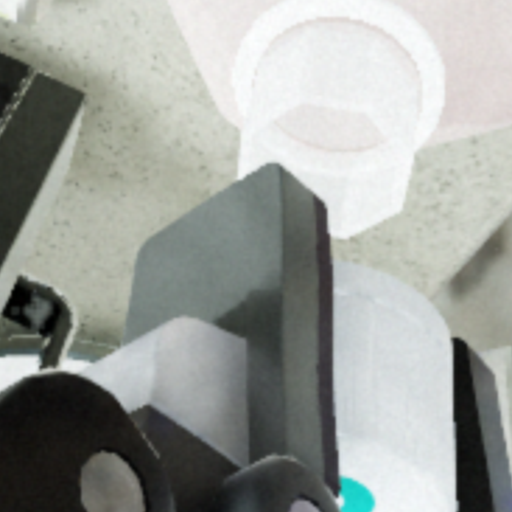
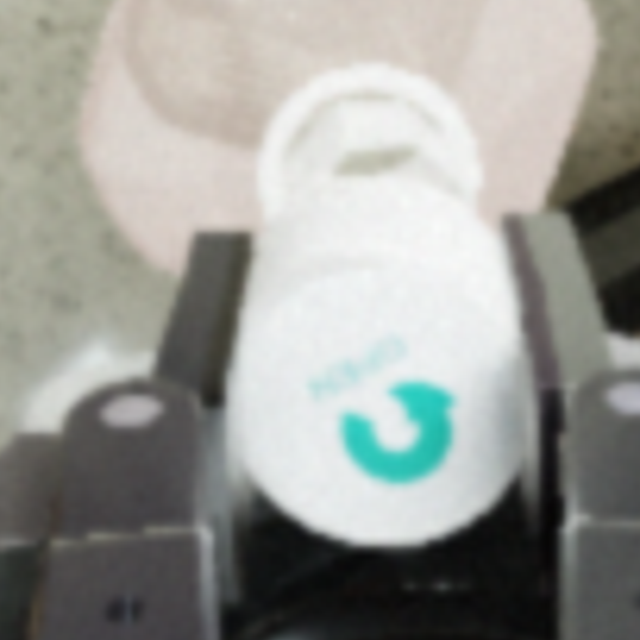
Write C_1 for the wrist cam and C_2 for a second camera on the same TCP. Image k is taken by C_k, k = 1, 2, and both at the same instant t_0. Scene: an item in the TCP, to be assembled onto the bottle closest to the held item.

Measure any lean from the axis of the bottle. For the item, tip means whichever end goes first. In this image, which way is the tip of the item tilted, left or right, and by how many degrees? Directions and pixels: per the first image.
Left, 2.0 degrees
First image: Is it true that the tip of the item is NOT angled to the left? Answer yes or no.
no
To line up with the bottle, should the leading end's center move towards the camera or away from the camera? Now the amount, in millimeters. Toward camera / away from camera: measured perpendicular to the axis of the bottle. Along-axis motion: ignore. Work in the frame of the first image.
Towards, 4 mm
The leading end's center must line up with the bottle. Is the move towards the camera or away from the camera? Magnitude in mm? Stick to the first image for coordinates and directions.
Towards, 4 mm
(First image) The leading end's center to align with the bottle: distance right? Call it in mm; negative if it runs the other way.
-2
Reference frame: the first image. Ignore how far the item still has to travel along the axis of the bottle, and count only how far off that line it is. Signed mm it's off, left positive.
-2 mm
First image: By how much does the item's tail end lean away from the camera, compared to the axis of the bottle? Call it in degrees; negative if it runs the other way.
5.2
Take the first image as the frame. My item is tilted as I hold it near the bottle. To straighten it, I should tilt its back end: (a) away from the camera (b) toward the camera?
b
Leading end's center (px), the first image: [316, 346]
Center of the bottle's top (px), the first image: [322, 170]
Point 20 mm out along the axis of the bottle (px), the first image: [308, 270]
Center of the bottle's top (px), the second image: [386, 223]
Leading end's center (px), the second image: [379, 311]
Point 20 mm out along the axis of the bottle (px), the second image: [405, 283]
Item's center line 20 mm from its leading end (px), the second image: [382, 389]
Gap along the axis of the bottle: 29 mm
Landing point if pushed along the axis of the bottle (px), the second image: [356, 219]
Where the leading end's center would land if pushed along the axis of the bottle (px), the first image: [335, 192]
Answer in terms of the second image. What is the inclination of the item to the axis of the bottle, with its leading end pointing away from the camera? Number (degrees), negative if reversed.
3.2
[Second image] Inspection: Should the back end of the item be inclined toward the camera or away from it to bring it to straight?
The back end should be inclined 3.2° away from the camera.
